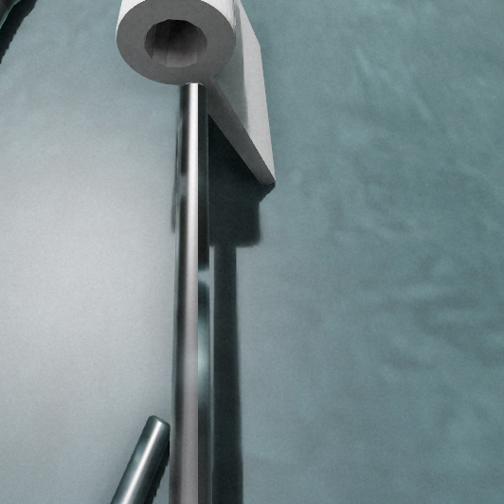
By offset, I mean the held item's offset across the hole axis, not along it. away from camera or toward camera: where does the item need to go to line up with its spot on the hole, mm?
toward camera, 4.9 mm
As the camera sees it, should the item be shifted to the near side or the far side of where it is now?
the near side
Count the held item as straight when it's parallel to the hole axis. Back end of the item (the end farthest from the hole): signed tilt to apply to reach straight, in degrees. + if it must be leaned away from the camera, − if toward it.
-10°
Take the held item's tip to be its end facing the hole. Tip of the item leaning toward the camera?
Yes
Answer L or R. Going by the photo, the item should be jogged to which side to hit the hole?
L
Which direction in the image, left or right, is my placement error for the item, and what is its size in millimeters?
Right, 3.0 mm
